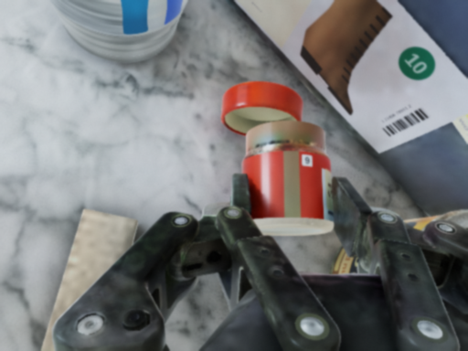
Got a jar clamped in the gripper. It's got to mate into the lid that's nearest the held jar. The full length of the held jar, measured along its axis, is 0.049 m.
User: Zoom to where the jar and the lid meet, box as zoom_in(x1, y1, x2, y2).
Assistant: zoom_in(190, 70, 420, 300)
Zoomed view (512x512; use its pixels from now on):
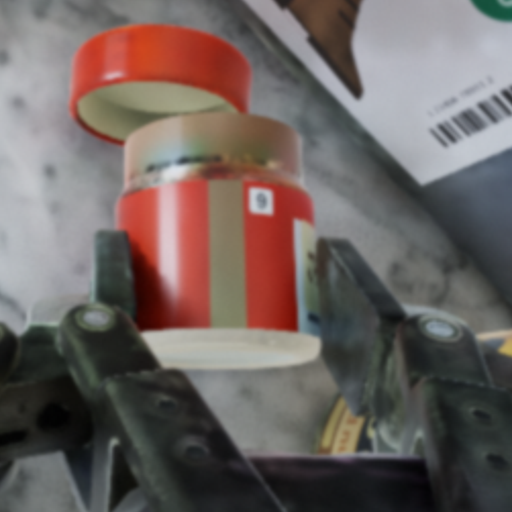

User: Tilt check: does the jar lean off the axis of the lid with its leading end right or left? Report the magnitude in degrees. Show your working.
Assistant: Leading end at (211, 147)
30 mm back along its center line: (213, 273)
If it were straight, that would be at (203, 273)
The difference has a component of 10.1 px right
At about 4.55 px/mm, that's 10.1 / 4.55 = 2.2 mm
Its tail end leans asin(2.2 / 30) = 4° that way, so its leading end points left
Answer: left, 4°

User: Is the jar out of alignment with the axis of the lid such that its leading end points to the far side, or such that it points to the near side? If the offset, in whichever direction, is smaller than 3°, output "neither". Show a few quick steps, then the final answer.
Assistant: Leading end at (211, 147)
30 mm back along its center line: (213, 273)
If it were straight, that would be at (203, 273)
The difference has a component of 0.4 px to the far side
At about 1.0 px/mm, that's 0.4 / 1.0 = 0.4 mm
Its tail end leans asin(0.4 / 30) = 1° that way, so its leading end points to the near side
Answer: neither

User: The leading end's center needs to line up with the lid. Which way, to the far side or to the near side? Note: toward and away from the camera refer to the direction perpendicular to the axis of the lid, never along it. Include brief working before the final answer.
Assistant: Leading end at (211, 147), lid at (157, 119)
Gap along the axis ≈ 8.3 mm
Pushed straight in, it lands at (213, 113)
Its miss has a component of 8.5 px to the near side
Scale that way ≈ 1.72 px/mm
Offset = 8.5 / 1.72 = 4.9 mm
Answer: far side

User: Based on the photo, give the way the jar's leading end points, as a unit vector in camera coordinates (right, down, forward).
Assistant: [0.02, -0.97, 0.25]

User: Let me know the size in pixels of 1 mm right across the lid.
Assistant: 4.1

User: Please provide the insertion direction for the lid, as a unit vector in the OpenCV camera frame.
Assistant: [0.09, -0.96, 0.26]

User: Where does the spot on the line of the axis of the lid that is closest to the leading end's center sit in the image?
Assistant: (154, 151)
